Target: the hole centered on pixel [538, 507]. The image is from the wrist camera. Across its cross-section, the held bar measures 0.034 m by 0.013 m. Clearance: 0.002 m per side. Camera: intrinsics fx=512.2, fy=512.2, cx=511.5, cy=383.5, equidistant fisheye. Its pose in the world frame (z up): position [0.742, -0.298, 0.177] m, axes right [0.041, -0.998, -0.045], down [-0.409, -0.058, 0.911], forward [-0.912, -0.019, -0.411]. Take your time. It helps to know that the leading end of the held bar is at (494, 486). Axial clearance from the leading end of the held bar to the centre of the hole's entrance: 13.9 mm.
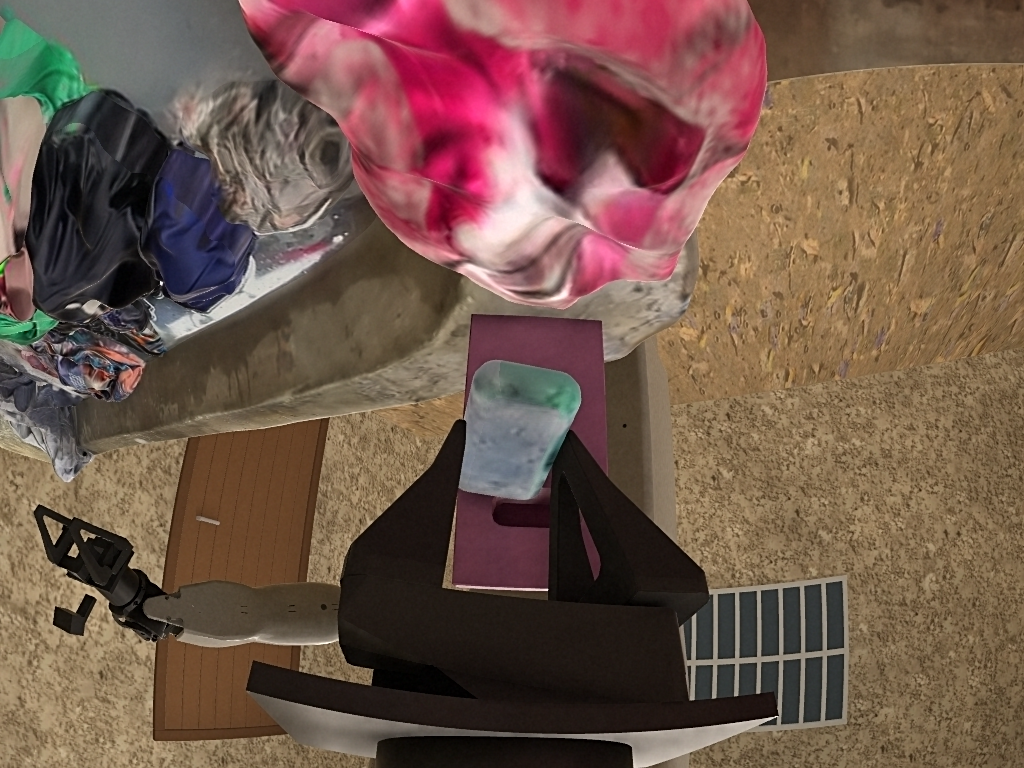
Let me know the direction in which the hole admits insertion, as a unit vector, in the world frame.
[-1.00, 0.00, 0.00]
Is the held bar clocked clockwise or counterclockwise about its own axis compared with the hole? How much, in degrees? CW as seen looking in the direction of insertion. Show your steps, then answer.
Across its leading end, its midline runs from (457, 481) to (529, 492)
Matched to the hole, that would run from (457, 482) to (529, 490)
So it's rolled about 3° clockwise
Answer: 3° clockwise
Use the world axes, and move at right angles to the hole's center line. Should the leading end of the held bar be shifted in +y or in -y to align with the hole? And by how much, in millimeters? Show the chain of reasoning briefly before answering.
Move right ≈ 18.2 mm, along [0.00, -1.00, -0.04]
Move down in the image ≈ 5.4 mm, along [0.00, -0.04, 1.00]
y: 18.2 × -1.0 + 5.4 × -0.04 = -18.4 mm
Answer: 18.4 mm -y
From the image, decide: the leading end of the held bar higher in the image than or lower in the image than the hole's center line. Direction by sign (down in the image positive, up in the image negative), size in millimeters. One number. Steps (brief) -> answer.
Leading end at (494, 486), hole at (538, 507)
Gap along the axis ≈ 13.9 mm
Pushed straight in, it lands at (493, 494)
Its miss has a component of 12.8 px up in the image
Scale that way ≈ 2.36 px/mm
Offset = 12.8 / 2.36 = 5.4 mm
Answer: -5.4
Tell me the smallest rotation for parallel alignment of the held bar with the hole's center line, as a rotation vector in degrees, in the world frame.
[0, -21, 9]
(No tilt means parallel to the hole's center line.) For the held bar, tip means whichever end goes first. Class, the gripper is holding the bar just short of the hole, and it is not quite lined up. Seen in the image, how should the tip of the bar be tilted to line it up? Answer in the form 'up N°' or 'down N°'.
up 20°
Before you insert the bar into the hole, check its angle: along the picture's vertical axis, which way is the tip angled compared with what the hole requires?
Down
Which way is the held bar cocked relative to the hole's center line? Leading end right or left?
left
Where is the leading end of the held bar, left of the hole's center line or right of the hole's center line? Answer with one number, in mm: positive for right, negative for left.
-18.2
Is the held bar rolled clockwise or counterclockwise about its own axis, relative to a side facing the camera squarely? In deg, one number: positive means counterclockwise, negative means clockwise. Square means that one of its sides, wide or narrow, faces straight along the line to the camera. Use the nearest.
12
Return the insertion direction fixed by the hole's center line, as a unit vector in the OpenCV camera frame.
[-0.04, 0.41, 0.91]
